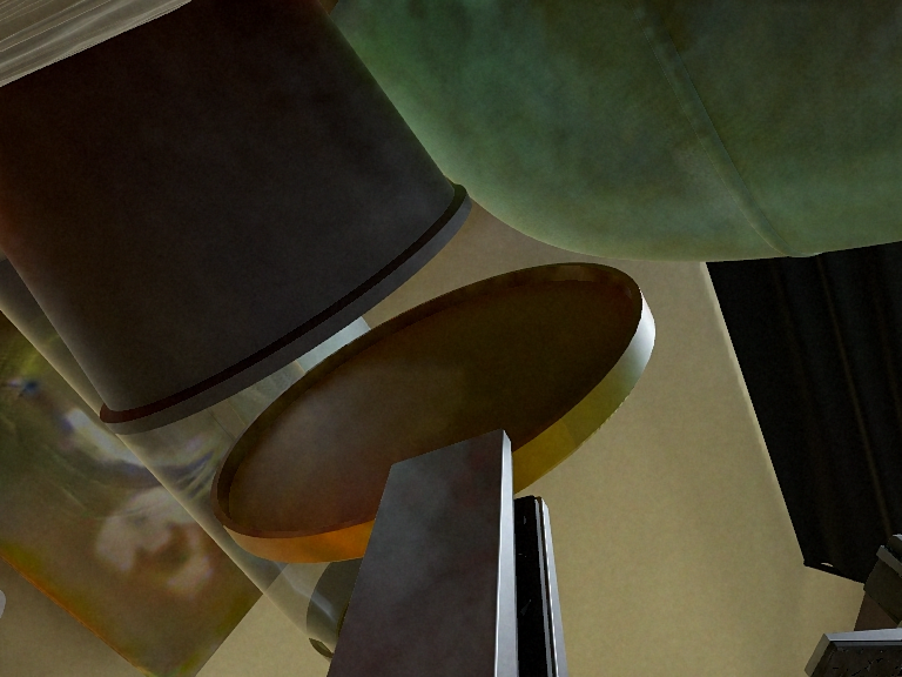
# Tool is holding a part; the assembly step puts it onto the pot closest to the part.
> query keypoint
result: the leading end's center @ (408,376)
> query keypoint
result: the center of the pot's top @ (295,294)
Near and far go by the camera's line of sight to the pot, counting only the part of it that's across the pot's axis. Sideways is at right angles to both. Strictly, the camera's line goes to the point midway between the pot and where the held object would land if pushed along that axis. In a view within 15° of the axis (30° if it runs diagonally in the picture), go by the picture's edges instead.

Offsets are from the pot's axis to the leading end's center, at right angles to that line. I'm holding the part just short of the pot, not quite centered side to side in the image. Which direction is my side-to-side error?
Rightward.

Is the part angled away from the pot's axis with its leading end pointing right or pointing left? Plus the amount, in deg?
right, 1 degree

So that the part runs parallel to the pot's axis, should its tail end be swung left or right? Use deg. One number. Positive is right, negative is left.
1

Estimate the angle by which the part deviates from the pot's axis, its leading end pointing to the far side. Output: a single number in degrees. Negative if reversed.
0

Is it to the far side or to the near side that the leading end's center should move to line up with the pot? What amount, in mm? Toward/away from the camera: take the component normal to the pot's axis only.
near side, 7.6 mm

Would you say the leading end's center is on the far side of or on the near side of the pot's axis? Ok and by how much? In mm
far side, 7.6 mm

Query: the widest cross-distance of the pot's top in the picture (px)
428 px

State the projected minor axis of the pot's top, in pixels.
83 px

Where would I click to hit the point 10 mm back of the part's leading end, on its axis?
(424,401)

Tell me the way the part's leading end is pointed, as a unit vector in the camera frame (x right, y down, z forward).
[-0.45, -0.80, -0.38]

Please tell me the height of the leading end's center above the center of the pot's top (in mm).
40.0 mm

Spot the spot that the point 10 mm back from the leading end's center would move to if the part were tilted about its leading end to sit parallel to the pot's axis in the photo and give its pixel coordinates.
(424,401)

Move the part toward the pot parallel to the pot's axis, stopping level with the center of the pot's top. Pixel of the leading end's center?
(335,263)

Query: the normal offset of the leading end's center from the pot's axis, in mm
15.2 mm
